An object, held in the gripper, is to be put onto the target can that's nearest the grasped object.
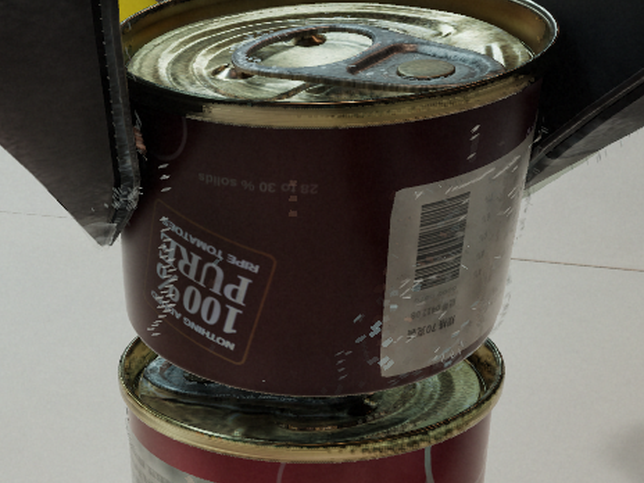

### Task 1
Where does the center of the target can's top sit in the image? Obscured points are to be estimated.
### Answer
(303, 355)
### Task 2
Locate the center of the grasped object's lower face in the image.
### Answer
(308, 306)
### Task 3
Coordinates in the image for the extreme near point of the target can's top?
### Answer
(301, 445)
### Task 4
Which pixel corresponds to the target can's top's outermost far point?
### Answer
(304, 289)
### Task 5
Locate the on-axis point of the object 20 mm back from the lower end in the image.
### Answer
(317, 175)
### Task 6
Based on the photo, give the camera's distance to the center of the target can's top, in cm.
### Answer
16.1 cm
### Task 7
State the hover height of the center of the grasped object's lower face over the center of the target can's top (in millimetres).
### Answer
7
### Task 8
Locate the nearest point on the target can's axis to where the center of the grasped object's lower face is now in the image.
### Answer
(304, 313)
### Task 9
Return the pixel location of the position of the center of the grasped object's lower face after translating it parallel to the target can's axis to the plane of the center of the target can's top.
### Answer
(307, 347)
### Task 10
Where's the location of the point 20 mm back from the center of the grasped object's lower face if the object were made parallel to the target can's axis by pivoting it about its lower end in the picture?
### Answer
(311, 168)
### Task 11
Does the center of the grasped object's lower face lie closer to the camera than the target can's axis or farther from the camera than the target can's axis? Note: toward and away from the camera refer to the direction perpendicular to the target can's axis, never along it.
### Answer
farther
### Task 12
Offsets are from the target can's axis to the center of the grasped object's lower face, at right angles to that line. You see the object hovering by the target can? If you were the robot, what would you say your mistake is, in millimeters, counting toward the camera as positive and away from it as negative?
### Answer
-3 mm
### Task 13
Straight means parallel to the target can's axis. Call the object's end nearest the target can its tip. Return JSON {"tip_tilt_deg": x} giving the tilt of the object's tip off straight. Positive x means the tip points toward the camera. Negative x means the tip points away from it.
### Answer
{"tip_tilt_deg": -8}
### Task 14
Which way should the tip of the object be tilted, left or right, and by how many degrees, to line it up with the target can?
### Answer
Right, 2 degrees
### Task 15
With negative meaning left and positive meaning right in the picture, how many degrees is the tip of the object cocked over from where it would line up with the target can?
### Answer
-2°
